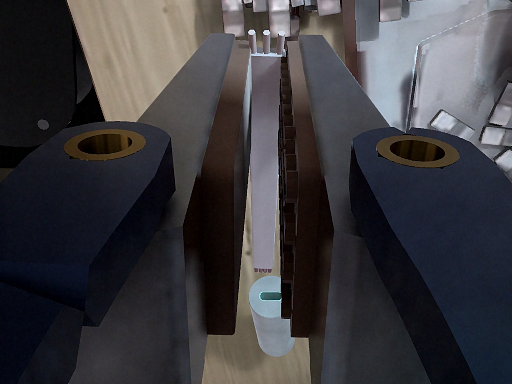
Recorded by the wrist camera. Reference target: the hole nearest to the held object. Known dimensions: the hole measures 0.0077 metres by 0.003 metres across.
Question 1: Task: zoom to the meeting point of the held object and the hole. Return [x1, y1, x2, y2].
[210, 220, 320, 330]
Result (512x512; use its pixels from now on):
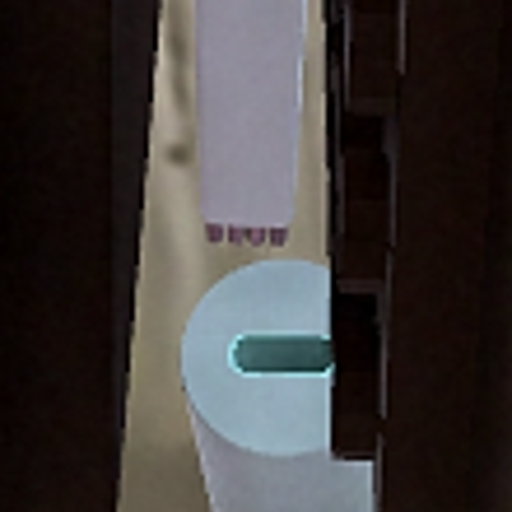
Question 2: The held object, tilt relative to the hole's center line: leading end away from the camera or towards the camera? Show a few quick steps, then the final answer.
If it were straight, the held object would be seen about 23° from end-on
It's seen about 20° from end-on
Its back end leans 23 - 20 = 3° towards the camera, so its leading end points away from the camera
Answer: away
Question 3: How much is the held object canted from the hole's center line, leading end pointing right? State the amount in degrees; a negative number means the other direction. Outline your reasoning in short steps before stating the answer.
Leading end at [246, 237]
30 mm back along its center line: [248, 70]
If it were straight, that would be at [217, 48]
The difference has a component of 27.7 px right
At about 16.13 px/mm, that's 27.7 / 16.13 = 1.7 mm
Its back end leans asin(1.7 / 30) = 3° that way, so its leading end points left
Answer: -3
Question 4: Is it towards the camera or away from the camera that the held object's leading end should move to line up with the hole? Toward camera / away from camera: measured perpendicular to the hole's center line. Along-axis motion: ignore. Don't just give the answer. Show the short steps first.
Leading end at [246, 237], hole at [283, 354]
Gap along the axis ≈ 18.0 mm
Pushed straight in, it lands at [260, 327]
Its miss has a component of 30.4 px away from the camera
Scale that way ≈ 12.25 px/mm
Offset = 30.4 / 12.25 = 2.5 mm
Answer: towards
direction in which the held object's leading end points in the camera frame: [0.01, 0.47, 0.88]
